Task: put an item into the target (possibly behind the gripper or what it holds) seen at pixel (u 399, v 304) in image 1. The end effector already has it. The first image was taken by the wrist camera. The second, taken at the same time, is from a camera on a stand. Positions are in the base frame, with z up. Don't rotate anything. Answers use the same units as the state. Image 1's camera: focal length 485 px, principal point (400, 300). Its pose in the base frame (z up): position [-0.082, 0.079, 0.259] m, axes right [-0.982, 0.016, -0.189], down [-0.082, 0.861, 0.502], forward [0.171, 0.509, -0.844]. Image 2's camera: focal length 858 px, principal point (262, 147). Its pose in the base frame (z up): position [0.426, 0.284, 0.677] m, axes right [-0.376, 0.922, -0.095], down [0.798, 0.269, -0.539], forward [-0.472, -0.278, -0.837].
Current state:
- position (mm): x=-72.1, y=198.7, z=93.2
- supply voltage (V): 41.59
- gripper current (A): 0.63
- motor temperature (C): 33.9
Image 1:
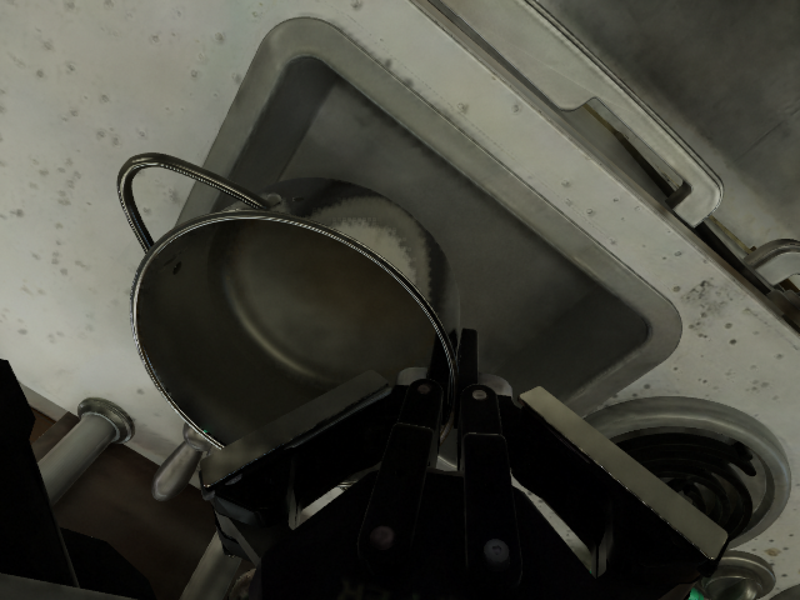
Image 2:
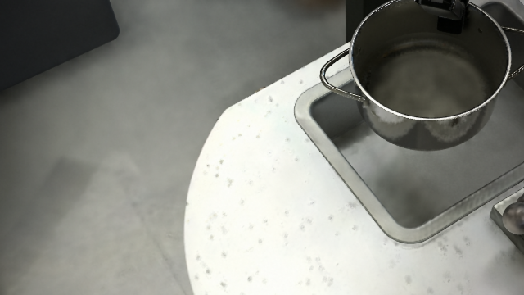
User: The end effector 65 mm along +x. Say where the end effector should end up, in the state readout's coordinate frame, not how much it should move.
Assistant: x=-7.1, y=198.7, z=93.2
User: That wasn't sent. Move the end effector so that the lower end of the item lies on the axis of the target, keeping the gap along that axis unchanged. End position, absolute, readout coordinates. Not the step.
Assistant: x=-94.8, y=223.3, z=93.2
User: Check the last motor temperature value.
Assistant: 33.9 C
